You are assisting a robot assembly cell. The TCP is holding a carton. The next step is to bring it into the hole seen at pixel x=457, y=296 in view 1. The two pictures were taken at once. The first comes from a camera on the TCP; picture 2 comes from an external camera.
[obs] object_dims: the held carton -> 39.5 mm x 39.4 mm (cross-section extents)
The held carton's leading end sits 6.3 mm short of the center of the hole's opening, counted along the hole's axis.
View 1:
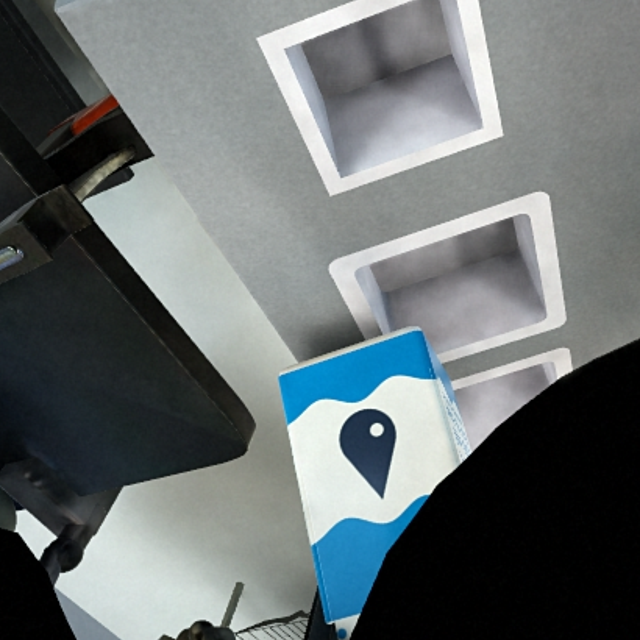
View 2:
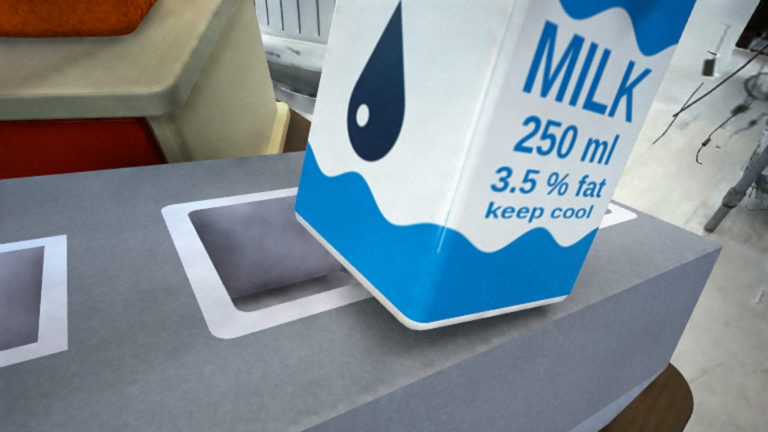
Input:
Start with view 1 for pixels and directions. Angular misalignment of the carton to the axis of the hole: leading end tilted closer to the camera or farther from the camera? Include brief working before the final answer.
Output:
If it were straight, the carton would be seen about 55° from end-on
It's seen about 66° from end-on
Its back end leans 66 - 55 = 11° farther from the camera, so its leading end points closer to the camera
Answer: Closer
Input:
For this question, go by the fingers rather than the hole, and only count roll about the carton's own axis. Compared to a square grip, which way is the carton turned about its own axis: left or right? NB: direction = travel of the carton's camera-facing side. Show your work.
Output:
Across its leading end, its midline runs from x=302, y=391 to x=432, y=347
Square in the fingers, that would run from x=301, y=390 to x=433, y=348
So it's rolled about 2° left
Answer: Left
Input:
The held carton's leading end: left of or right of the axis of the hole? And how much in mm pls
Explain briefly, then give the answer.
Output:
Leading end at x=366, y=370, hole at x=457, y=296
Gap along the axis ≈ 6.3 mm
Pushed straight in, it lands at x=363, y=352
Its miss has a component of 105.1 px left
Scale that way ≈ 3.66 px/mm
Offset = 105.1 / 3.66 = 28.7 mm
Answer: Left, 28.7 mm
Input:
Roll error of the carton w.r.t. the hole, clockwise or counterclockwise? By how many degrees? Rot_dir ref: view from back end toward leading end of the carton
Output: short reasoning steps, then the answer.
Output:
Across its leading end, its midline runs from x=302, y=391 to x=432, y=347
Matched to the hole, that would run from x=301, y=390 to x=432, y=348
So it's rolled about 2° counterclockwise
Answer: Counterclockwise, 2 deg
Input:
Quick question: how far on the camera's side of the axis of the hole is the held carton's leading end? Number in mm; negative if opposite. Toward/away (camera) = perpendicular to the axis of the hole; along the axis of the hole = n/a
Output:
-13.4
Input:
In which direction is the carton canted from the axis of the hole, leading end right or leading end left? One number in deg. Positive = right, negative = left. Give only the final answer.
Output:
-1
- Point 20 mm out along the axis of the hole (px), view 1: x=476, y=356
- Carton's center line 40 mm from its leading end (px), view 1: x=401, y=510
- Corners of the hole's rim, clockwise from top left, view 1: x=351, y=270, x=529, y=210, x=548, y=319, x=399, y=366
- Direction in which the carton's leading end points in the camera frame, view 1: [-0.23, -0.87, 0.44]
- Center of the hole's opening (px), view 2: x=308, y=233
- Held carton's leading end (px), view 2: x=425, y=262
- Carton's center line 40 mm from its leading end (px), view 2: x=493, y=42
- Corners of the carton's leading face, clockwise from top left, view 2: x=289, y=221, x=433, y=221, x=567, y=305, x=409, y=340
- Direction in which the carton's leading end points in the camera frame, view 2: [-0.25, 0.92, 0.31]
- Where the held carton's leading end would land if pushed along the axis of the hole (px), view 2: x=421, y=289
